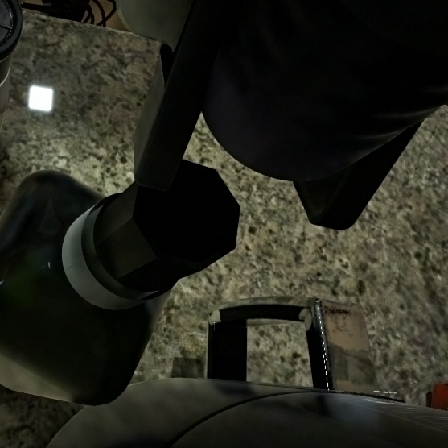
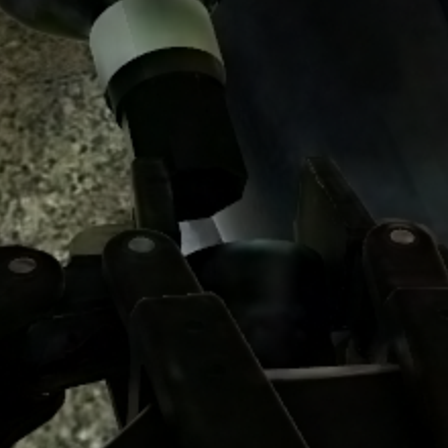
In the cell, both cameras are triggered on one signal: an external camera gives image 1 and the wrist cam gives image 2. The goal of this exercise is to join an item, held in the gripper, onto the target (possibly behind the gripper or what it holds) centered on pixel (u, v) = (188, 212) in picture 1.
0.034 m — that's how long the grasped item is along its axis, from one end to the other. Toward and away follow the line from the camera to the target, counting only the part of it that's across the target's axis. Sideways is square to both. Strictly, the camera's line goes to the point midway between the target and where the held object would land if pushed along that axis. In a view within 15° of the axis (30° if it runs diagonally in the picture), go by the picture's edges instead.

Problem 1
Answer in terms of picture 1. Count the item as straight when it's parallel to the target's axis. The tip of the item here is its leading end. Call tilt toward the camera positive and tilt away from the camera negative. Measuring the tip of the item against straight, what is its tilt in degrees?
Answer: -7°
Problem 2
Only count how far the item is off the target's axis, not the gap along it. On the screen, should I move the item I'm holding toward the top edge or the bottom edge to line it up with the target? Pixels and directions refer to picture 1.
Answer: bottom
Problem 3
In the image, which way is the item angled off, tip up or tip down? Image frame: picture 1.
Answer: Tip down
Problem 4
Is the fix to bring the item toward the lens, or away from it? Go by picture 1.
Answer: Toward the lens, 12.4 mm.
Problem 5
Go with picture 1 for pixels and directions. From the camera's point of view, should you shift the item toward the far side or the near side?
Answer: The near side
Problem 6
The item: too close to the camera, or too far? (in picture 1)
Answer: Too far
